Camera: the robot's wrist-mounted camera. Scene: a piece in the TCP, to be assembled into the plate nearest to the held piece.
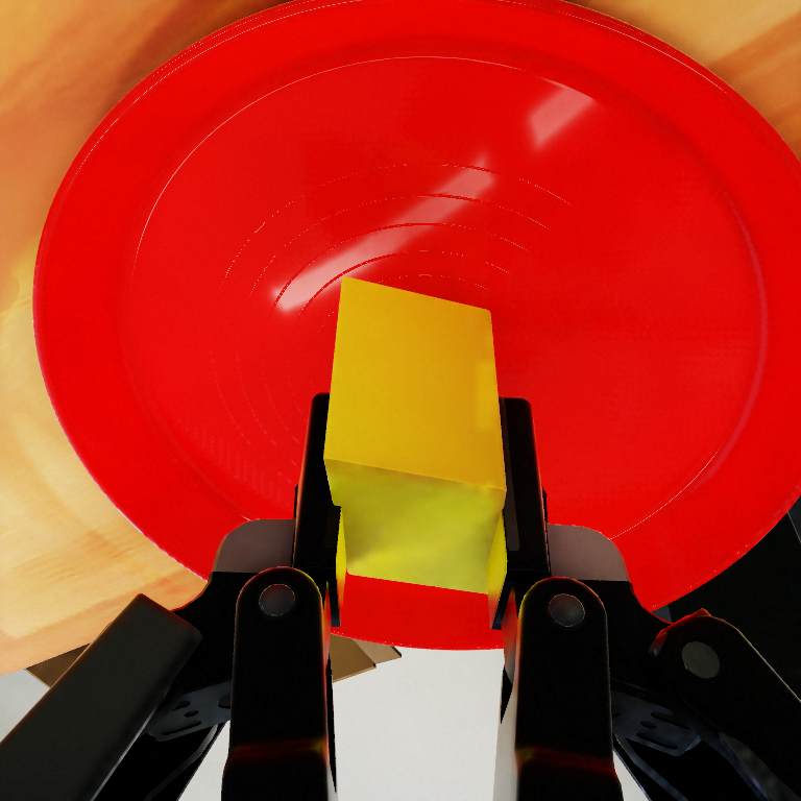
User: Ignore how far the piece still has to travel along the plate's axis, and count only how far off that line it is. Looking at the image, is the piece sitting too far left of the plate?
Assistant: Yes

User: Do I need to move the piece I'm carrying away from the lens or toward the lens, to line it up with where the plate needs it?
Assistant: I need to move it away from the lens.

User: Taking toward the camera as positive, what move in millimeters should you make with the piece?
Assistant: -25.3 mm

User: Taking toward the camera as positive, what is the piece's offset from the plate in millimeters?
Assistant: 25.3 mm

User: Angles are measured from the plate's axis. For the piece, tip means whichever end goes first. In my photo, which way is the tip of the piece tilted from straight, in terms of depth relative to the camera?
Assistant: Toward the camera

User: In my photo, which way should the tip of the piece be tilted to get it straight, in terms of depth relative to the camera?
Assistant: Away from the camera

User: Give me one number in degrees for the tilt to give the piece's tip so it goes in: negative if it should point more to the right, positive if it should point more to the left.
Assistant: -5°

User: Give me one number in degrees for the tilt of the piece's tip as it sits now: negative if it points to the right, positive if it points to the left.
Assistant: +5°
